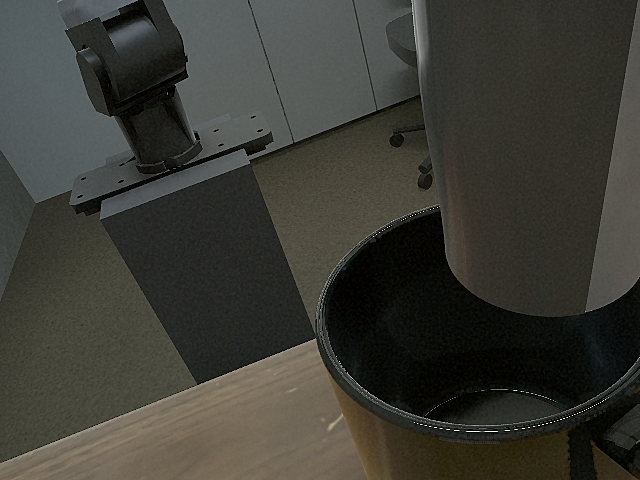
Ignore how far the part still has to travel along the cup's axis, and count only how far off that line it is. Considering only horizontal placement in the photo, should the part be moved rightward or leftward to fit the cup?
It should be moved leftward.

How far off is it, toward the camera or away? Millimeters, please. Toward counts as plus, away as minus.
+0.8 mm

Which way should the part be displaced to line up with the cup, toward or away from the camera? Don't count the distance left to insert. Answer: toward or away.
away

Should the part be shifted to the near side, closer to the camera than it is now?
No

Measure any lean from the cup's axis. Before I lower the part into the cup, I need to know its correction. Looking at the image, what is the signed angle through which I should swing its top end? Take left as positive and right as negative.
5°

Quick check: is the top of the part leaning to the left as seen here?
No.

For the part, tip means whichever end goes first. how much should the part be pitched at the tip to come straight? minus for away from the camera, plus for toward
+5°

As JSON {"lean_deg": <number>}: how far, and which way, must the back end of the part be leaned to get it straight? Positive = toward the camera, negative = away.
{"lean_deg": -5}

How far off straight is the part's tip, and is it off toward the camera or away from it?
5°, away from the camera
